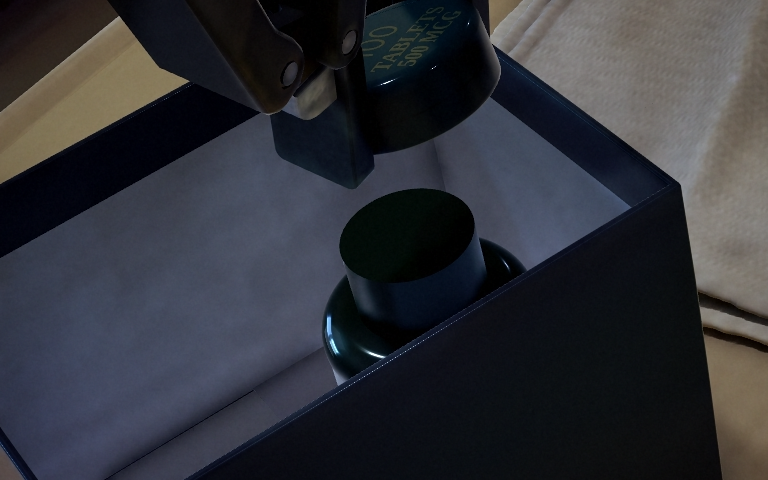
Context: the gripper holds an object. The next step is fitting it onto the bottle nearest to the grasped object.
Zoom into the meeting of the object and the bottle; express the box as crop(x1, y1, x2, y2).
crop(180, 0, 590, 410)
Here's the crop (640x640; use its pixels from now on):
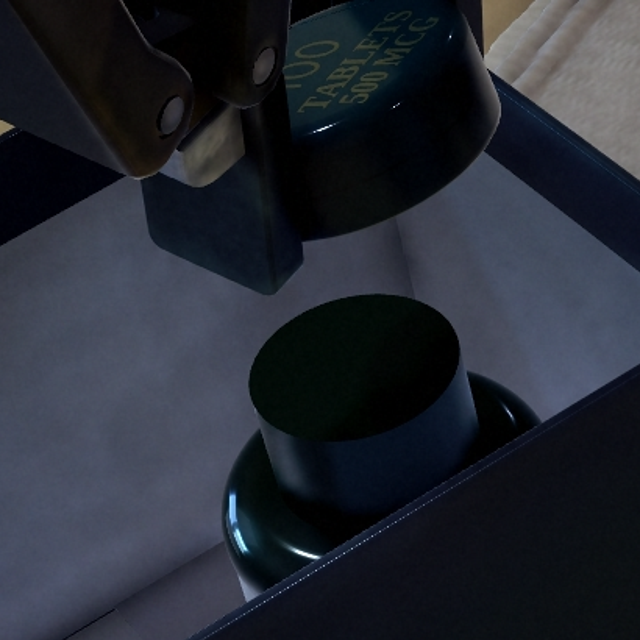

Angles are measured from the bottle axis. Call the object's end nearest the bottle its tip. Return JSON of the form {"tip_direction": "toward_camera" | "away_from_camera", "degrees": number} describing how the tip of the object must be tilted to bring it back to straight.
{"tip_direction": "away_from_camera", "degrees": 11}

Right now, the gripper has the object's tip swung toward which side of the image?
Right

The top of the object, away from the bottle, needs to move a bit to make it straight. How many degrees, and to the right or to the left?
10° to the right

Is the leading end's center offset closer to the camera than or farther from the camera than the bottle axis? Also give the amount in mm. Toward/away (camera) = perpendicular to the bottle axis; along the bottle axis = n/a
5.5 mm farther

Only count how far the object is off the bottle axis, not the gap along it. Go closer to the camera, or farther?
Closer.

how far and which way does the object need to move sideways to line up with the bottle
9.5 mm left

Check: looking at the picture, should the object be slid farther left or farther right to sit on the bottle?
Farther left
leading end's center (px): x=369, y=159
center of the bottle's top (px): x=353, y=365
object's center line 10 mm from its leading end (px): x=341, y=99
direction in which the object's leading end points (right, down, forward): [0.39, 0.78, 0.48]
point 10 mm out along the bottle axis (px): x=339, y=313

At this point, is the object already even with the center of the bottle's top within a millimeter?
no
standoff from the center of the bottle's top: 30.7 mm
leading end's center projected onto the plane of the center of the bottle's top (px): x=411, y=324
